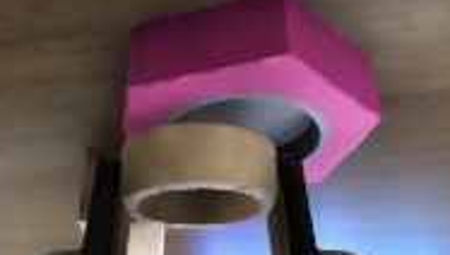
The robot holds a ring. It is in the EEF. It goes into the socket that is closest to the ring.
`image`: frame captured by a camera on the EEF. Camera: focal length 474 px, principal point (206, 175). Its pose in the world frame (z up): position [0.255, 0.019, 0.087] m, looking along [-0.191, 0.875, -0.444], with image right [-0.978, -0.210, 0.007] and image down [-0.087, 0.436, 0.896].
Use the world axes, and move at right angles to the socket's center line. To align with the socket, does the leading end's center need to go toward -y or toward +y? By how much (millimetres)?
+y, 1.0 mm
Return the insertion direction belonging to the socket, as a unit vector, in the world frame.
[0.00, 0.00, -1.00]
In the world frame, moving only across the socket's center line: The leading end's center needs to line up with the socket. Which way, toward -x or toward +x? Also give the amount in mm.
-x, 12.5 mm
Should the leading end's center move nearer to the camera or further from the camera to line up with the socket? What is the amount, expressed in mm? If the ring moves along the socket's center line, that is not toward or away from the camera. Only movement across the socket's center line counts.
Further, 4.1 mm
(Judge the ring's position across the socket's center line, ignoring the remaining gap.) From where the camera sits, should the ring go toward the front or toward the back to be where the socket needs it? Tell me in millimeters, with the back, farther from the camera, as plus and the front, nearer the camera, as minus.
+4.1 mm
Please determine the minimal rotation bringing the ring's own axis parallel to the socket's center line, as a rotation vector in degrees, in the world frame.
[6, 2, 0]
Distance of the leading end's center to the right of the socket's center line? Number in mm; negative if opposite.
-11.8
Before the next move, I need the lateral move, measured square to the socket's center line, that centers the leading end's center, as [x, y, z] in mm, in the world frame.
[-12.5, 1.0, 0.0]
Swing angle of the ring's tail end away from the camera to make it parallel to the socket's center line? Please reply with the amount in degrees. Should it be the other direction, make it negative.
-6.0
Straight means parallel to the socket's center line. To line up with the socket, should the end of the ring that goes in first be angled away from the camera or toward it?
away
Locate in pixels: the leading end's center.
(198, 155)
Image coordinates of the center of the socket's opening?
(241, 144)
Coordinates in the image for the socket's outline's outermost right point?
(319, 142)
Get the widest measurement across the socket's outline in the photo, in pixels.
156 px
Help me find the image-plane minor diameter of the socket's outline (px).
79 px
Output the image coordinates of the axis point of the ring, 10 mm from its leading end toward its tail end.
(198, 191)
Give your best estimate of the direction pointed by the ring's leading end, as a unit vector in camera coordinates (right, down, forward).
[-0.02, -0.94, 0.35]
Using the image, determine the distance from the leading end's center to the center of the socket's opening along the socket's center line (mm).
5.6 mm
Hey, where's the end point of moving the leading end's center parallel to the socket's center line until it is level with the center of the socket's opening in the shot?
(198, 137)
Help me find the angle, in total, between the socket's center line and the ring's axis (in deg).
6.0 degrees
